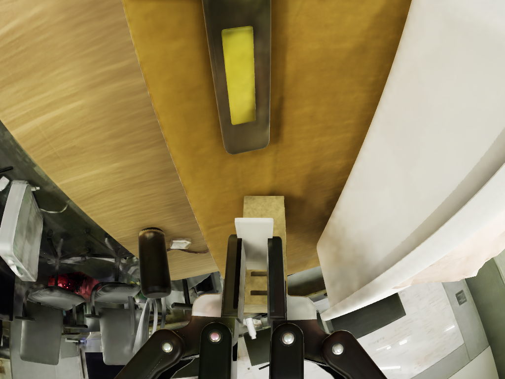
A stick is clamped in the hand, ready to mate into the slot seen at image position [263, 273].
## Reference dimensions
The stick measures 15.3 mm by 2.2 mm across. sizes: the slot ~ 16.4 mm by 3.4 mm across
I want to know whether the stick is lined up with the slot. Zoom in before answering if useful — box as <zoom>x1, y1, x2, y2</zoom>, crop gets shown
<zoom>210, 200, 310, 300</zoom>
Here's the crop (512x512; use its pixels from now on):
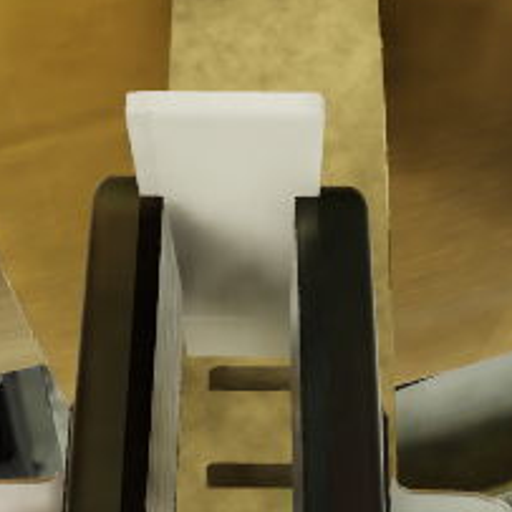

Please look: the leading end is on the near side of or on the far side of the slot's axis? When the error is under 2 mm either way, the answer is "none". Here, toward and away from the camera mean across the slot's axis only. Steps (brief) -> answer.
Leading end at (240, 351), slot at (272, 378)
Gap along the axis ≈ 21.7 mm
Pushed straight in, it lands at (242, 400)
Its miss has a component of 21.6 px to the near side
Scale that way ≈ 7.42 px/mm
Offset = 21.6 / 7.42 = 2.9 mm
Answer: Near side

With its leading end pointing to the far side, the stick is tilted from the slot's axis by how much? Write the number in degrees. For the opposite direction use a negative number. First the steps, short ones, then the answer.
If it were straight, the stick would be seen about 17° from end-on
It's seen about 20° from end-on
Its tail end leans 20 - 17 = 3° to the far side, so its leading end points to the near side
Answer: -3

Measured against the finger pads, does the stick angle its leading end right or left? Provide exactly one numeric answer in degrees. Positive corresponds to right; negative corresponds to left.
0

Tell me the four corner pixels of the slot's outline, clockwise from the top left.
(208, 365), (336, 366), (336, 391), (207, 390)

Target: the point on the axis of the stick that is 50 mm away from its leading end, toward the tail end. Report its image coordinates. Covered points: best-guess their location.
(228, 137)

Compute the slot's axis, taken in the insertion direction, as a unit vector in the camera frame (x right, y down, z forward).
[0.03, 0.56, 0.83]

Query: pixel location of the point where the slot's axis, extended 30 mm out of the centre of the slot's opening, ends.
(275, 303)

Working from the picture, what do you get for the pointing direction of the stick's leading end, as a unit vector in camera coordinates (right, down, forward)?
[0.03, 0.61, 0.80]

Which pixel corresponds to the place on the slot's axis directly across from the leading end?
(274, 327)

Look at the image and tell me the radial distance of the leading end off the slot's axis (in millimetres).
4.8 mm
